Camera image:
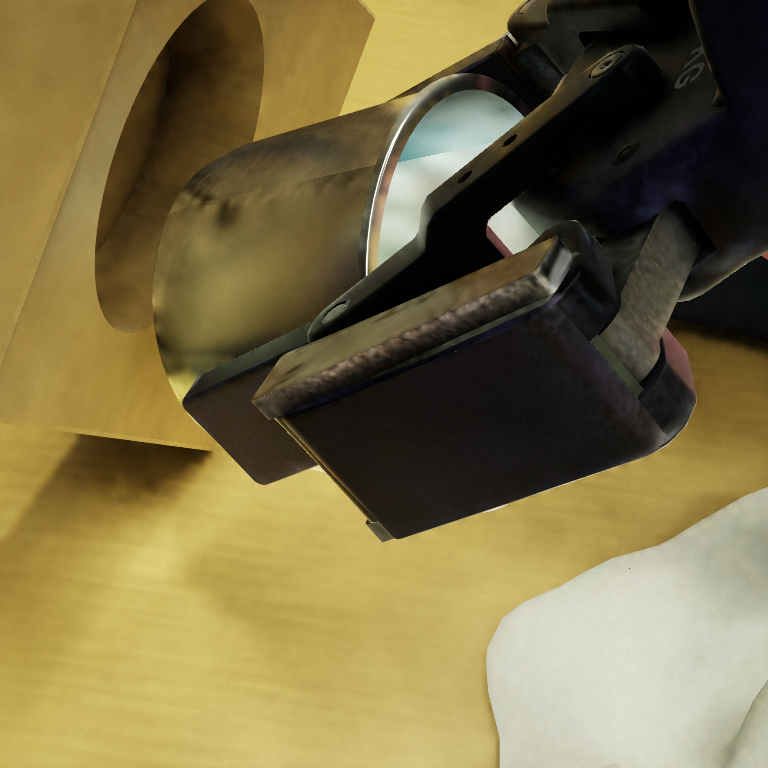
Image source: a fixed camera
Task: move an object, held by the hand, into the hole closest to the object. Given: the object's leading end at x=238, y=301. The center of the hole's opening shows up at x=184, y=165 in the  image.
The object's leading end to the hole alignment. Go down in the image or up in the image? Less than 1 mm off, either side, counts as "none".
Up

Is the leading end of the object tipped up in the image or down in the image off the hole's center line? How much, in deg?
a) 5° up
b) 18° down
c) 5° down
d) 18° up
b

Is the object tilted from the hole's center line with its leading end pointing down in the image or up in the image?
Down

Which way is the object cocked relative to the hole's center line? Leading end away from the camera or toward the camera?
Away

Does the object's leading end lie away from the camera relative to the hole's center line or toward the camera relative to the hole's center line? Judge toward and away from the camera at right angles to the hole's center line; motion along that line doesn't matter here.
Away
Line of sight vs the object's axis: 53°
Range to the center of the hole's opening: 38.1 cm
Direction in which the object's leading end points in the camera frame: [-0.84, 0.00, 0.53]
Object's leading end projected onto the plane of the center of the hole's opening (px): x=174, y=277
